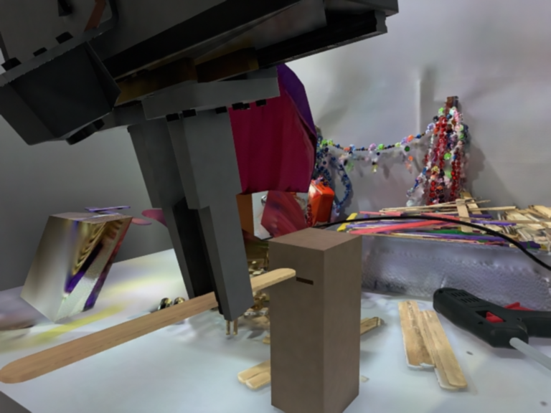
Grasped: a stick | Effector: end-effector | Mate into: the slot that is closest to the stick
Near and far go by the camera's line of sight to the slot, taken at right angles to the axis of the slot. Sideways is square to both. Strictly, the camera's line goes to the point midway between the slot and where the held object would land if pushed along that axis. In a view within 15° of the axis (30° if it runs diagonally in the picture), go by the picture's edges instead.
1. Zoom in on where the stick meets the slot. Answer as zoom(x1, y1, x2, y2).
zoom(240, 220, 340, 320)
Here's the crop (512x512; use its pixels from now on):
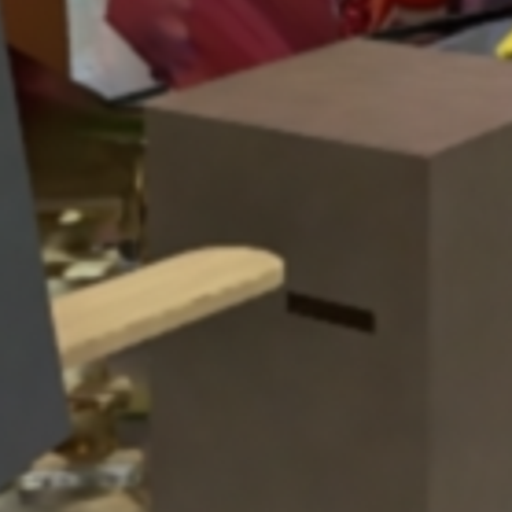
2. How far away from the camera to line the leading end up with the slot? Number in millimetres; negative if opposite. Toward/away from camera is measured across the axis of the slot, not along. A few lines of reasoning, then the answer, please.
Leading end at (261, 258), slot at (329, 312)
Gap along the axis ≈ 15.8 mm
Pushed straight in, it lands at (350, 219)
Its miss has a component of 57.5 px towards the camera
Scale that way ≈ 7.4 px/mm
Offset = 57.5 / 7.4 = 7.8 mm
Answer: 7.8
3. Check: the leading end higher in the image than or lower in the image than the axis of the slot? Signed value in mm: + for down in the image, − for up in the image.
-7.8
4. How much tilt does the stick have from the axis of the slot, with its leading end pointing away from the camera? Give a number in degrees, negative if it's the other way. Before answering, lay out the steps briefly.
If it were straight, the stick would be seen about 40° from end-on
It's seen about 39° from end-on
Its back end leans 40 - 39 = 1° towards the camera, so its leading end points away from the camera
Answer: 1
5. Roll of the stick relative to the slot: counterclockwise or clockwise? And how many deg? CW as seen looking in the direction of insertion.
counterclockwise, 2°
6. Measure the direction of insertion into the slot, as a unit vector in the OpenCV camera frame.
[0.63, -0.12, 0.77]
